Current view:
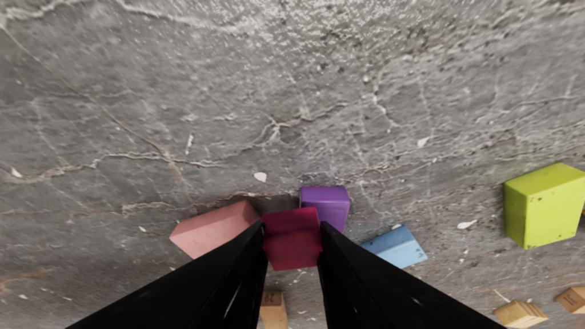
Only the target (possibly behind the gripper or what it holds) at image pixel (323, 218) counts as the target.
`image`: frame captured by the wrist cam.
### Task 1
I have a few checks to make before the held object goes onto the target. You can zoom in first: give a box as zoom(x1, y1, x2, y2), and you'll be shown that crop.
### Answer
zoom(150, 109, 370, 329)
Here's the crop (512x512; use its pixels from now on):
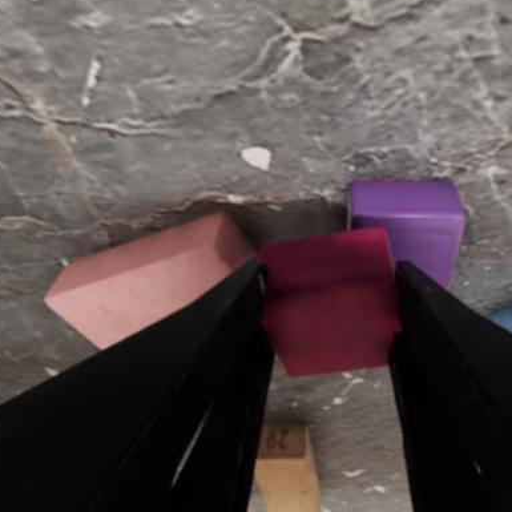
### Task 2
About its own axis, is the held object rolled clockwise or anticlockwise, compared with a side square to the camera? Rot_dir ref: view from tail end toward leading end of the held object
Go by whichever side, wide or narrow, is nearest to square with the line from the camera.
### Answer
Anticlockwise
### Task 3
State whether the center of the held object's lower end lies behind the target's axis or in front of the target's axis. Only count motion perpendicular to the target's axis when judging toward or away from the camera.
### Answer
In front
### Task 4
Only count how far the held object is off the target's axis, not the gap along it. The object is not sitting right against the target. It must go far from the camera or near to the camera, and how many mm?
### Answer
Far from the camera, by 5 mm.
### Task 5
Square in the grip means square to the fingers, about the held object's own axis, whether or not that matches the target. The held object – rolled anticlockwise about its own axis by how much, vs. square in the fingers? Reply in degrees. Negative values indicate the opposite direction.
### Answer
12.2
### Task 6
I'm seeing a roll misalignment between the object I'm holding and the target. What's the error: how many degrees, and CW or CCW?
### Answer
13.3° CCW
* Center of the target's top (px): (403, 255)
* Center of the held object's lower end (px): (334, 278)
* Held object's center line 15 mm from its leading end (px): (335, 332)
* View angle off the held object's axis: 48.4 deg
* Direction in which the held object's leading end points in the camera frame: [0.00, -0.48, 0.88]
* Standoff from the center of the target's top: 10 mm
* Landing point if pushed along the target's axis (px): (334, 247)
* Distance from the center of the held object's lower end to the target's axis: 19 mm
